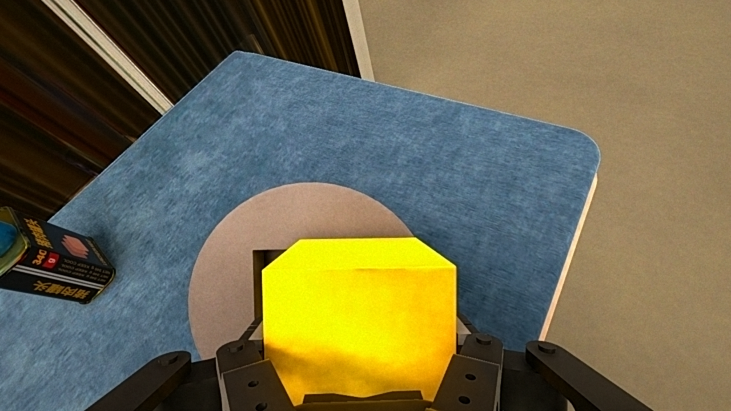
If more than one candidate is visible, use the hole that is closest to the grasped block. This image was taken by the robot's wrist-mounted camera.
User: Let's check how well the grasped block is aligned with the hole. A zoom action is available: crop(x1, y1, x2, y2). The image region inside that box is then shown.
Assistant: crop(170, 1, 580, 411)
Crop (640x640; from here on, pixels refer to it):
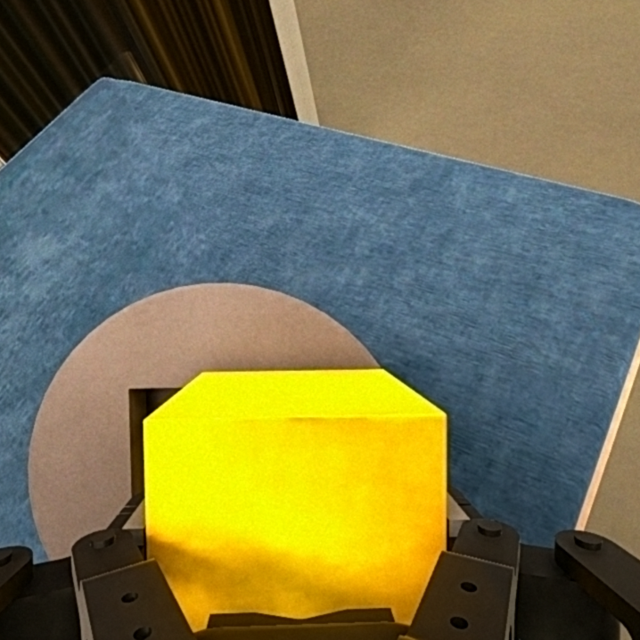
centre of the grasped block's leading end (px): (294, 460)
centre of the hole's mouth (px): (221, 476)
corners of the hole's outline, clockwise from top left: (128, 388), (309, 385), (312, 563), (133, 566)
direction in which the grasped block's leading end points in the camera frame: [-0.03, -0.04, 1.00]
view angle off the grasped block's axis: 20 deg
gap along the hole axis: 2.2 mm
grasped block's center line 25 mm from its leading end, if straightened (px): (293, 486)
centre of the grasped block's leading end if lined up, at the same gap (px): (220, 478)
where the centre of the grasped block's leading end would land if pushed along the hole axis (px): (294, 458)
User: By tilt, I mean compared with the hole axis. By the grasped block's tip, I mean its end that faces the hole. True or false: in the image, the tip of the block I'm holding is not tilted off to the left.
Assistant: False
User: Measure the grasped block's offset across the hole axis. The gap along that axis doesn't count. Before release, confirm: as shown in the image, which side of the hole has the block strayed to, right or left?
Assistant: Right
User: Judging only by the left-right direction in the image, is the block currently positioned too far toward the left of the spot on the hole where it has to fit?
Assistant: No
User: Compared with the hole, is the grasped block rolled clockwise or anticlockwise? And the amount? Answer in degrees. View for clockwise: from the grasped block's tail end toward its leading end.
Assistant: 0 deg
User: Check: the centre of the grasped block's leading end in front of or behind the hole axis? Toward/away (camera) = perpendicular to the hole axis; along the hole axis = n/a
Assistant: in front
